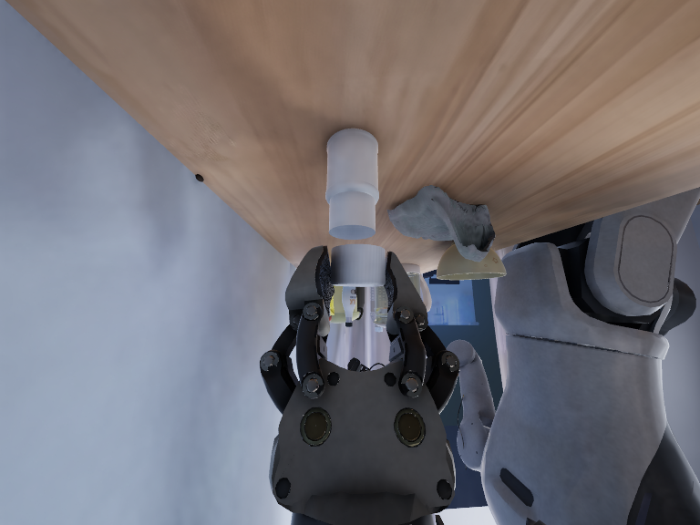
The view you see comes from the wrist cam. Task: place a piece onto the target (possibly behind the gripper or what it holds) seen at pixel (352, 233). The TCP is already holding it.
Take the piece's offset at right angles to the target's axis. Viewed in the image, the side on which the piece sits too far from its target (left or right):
Right

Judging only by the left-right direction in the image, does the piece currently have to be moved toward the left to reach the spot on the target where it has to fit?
Yes

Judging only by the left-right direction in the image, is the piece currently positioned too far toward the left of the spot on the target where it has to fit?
No
